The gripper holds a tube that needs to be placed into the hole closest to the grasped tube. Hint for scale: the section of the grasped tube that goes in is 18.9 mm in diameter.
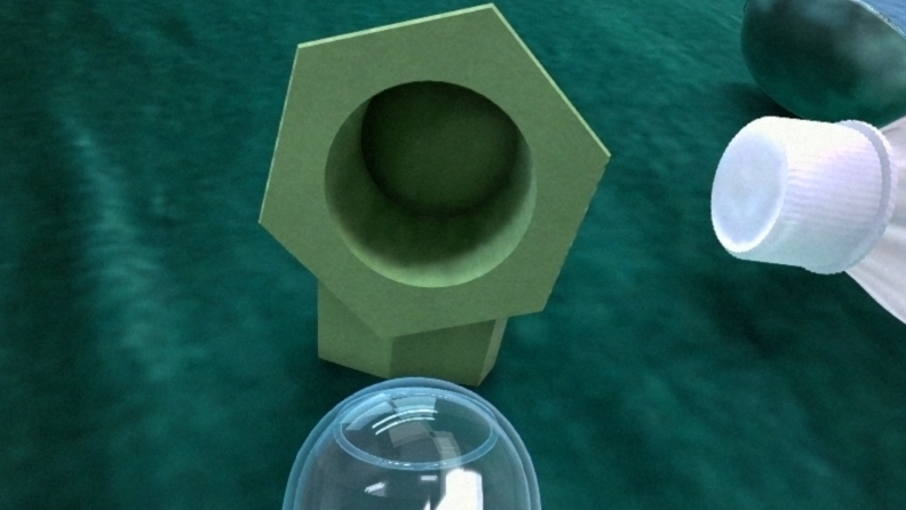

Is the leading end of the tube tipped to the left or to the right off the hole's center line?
left
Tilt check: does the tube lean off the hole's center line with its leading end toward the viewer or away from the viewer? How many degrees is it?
toward, 25 degrees
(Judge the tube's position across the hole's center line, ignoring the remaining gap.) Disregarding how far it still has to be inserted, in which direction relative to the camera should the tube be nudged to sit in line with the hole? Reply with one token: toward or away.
toward
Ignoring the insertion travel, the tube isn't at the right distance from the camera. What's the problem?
It's too far from the camera.
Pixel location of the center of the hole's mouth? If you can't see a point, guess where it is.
[430, 190]
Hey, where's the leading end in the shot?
[418, 394]
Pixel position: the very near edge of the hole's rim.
[445, 81]
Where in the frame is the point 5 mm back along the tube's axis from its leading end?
[415, 449]
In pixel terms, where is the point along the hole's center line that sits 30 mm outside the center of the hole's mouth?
[407, 318]
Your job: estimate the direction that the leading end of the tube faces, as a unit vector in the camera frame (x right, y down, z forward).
[-0.01, -0.75, 0.66]
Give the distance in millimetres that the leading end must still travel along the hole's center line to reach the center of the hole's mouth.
21 mm
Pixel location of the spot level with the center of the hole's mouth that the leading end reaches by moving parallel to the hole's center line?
[430, 291]
